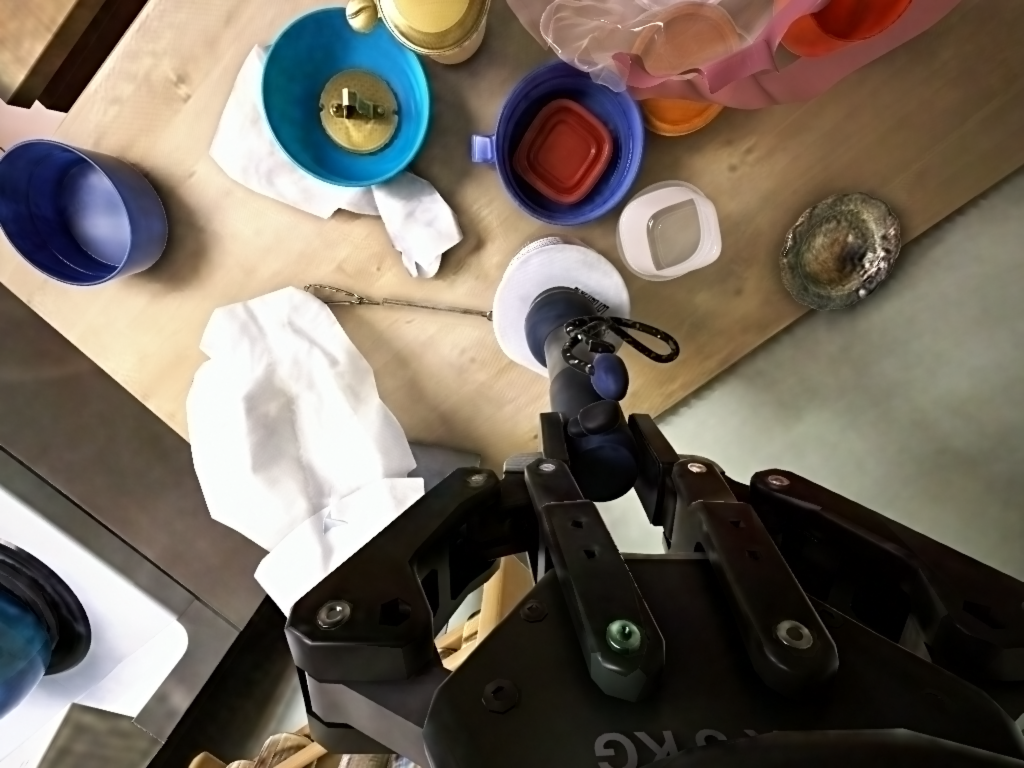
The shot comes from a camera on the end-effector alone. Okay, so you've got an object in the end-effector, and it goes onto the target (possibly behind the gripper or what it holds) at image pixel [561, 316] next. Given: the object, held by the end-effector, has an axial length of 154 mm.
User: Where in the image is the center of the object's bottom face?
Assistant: [559, 317]
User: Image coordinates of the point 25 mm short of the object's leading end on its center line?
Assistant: [563, 331]
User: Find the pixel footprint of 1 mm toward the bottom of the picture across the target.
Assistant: 1.6
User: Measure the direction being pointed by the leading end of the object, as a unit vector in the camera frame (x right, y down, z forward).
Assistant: [0.00, -0.45, 0.89]
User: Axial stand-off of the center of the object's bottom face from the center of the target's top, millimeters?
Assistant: Unclear when looking along the axis: probably 0 to 26 mm. A look from the side would help.
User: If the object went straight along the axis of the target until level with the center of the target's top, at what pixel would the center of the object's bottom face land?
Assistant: [558, 315]
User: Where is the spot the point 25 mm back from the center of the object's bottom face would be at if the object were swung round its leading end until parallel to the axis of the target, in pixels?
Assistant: [561, 327]
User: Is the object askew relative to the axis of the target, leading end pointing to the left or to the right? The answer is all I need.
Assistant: left
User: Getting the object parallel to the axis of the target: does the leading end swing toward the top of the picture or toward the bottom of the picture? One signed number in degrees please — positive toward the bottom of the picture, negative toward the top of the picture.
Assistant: 6
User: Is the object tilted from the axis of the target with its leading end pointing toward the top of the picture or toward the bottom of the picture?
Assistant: up
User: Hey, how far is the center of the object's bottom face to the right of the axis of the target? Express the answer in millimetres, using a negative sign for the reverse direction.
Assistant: -2
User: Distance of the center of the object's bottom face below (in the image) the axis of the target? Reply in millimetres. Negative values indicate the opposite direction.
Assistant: -1
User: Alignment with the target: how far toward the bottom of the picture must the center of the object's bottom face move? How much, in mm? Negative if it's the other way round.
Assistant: 1
